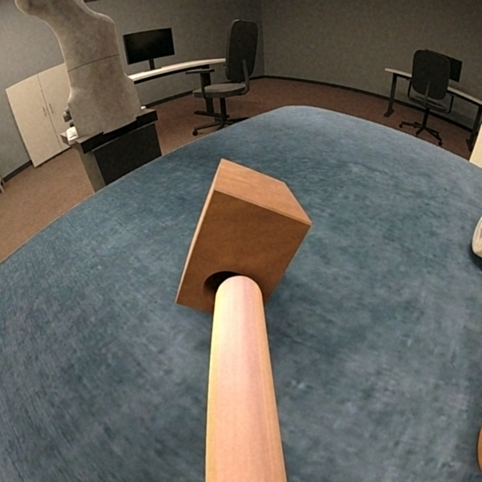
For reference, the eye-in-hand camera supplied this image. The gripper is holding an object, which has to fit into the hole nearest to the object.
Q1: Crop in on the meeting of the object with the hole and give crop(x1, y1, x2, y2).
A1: crop(150, 230, 400, 480)
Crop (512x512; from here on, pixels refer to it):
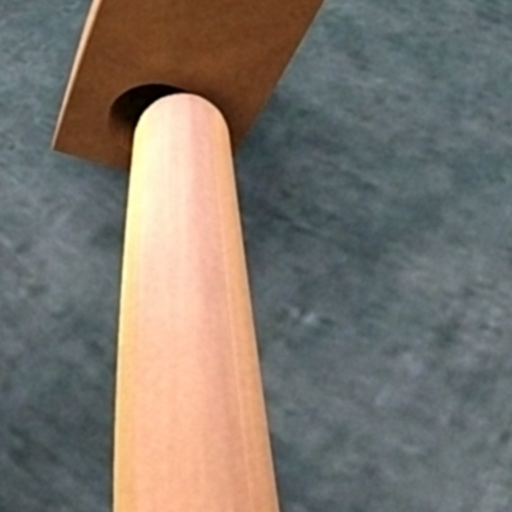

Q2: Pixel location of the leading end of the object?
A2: (181, 119)

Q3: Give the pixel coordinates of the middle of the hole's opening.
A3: (157, 123)

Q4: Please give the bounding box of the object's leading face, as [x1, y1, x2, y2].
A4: [142, 88, 219, 148]

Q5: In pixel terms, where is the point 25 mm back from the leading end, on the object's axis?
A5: (187, 235)

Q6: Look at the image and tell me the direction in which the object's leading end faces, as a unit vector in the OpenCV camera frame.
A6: [-0.04, -0.46, 0.89]

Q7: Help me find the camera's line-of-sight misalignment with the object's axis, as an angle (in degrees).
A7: 39

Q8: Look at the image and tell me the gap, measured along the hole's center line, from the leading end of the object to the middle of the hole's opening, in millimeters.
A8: 2

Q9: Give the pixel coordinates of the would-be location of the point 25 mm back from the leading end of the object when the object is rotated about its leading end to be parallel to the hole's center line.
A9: (185, 238)

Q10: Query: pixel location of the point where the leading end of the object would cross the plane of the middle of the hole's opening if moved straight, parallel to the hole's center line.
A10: (180, 114)

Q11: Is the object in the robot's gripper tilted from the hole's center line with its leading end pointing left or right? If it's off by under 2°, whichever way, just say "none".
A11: none

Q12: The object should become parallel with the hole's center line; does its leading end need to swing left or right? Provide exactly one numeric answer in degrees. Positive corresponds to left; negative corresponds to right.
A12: -1

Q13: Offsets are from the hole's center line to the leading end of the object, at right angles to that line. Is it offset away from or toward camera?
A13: Toward

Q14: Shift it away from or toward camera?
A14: Away

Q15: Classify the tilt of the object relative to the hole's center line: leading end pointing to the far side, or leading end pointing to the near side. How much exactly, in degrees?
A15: 1° to the far side

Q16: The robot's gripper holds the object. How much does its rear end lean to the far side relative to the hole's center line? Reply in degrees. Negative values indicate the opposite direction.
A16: -1

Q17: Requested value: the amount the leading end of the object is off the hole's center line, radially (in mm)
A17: 5
